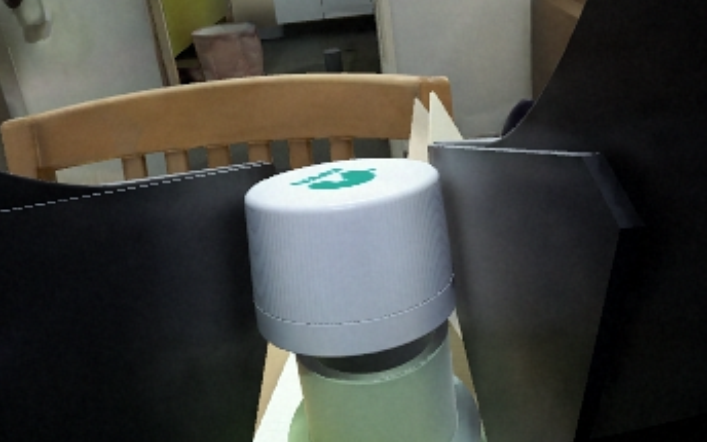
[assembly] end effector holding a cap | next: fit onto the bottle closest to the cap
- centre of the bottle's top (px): [370, 325]
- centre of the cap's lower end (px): [357, 306]
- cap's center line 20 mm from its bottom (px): [342, 181]
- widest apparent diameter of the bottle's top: 158 px
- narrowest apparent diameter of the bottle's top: 101 px
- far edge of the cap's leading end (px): [352, 269]
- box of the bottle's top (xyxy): [292, 280, 448, 382]
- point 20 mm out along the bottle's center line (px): [354, 215]
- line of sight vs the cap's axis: 66°
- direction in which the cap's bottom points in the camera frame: [0.12, 0.99, 0.12]
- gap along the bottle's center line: 5.1 mm
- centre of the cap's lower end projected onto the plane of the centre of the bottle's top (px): [361, 333]

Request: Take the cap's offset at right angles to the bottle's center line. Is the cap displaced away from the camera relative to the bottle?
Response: No

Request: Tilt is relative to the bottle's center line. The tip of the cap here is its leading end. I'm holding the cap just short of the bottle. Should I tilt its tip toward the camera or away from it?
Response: Away from the camera.

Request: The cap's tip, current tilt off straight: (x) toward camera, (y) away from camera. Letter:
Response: x

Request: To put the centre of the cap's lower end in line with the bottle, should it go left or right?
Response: right

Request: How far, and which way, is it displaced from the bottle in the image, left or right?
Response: 1.5 mm left
